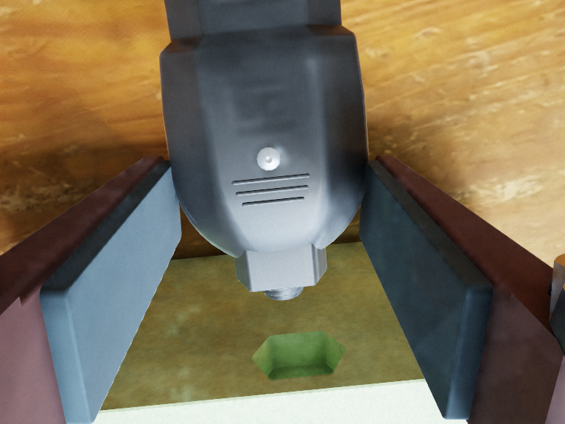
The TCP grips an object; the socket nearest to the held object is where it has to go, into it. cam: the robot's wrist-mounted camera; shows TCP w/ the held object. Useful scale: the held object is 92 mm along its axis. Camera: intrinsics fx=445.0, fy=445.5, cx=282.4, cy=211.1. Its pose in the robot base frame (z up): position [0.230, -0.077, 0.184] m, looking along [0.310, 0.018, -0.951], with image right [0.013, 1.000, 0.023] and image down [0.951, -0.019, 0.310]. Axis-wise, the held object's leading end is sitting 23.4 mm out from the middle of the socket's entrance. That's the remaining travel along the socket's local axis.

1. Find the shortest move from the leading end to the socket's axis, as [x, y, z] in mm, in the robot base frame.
[-0.2, 2.3, -6.7]
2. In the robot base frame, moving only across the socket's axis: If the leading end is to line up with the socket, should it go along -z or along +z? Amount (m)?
-z, 0.0067 m
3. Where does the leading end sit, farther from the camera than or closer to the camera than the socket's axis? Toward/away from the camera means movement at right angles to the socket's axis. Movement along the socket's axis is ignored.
Closer
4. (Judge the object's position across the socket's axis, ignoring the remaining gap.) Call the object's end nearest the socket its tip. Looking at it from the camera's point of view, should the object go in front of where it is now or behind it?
behind
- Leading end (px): (283, 291)
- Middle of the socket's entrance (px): (298, 353)
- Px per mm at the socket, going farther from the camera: 2.2
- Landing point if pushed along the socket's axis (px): (291, 369)
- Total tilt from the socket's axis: 0°
